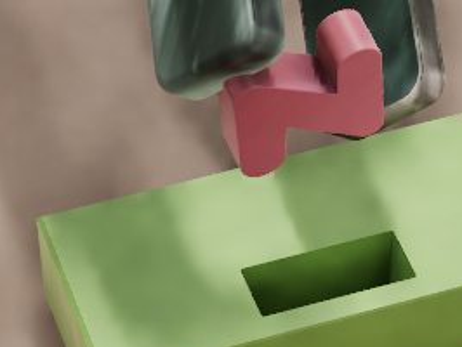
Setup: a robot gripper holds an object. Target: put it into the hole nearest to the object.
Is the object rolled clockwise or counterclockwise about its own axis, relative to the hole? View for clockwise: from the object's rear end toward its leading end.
counterclockwise
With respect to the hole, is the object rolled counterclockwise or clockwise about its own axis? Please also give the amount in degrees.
counterclockwise, 3°
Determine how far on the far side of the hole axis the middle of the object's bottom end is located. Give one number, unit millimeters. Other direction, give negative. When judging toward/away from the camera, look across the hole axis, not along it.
+6
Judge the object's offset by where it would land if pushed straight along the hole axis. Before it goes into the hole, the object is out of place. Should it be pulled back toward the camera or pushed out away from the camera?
Pulled back
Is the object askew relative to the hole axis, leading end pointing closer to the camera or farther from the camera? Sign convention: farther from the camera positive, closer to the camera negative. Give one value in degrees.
+9
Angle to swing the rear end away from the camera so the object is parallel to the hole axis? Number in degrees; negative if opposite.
+9
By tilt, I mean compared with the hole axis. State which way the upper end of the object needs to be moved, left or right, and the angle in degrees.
Right, 3 degrees
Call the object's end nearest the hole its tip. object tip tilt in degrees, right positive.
3
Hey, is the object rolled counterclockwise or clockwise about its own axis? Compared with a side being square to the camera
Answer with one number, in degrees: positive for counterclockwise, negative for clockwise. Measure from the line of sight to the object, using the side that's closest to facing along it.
+19
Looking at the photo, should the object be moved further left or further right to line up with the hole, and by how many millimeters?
Further right, 4 mm
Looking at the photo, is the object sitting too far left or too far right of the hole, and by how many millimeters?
Too far left, 4 mm
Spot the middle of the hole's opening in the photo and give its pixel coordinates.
(328, 273)
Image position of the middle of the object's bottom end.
(303, 138)
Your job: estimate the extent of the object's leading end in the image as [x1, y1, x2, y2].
[227, 95, 380, 182]
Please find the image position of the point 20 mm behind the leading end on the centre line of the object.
(298, 58)
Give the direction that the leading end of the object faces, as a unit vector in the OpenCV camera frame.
[0.06, 0.50, 0.86]
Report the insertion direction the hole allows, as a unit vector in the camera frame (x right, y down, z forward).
[0.01, 0.63, 0.77]
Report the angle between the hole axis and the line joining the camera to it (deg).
43°
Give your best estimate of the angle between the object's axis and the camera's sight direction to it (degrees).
37°
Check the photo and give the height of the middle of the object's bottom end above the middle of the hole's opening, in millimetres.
25 mm
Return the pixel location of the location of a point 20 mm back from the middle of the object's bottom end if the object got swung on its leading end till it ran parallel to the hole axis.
(305, 42)
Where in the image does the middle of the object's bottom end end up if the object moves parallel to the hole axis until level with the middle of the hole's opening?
(302, 247)
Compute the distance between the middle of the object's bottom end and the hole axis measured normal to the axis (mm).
7 mm
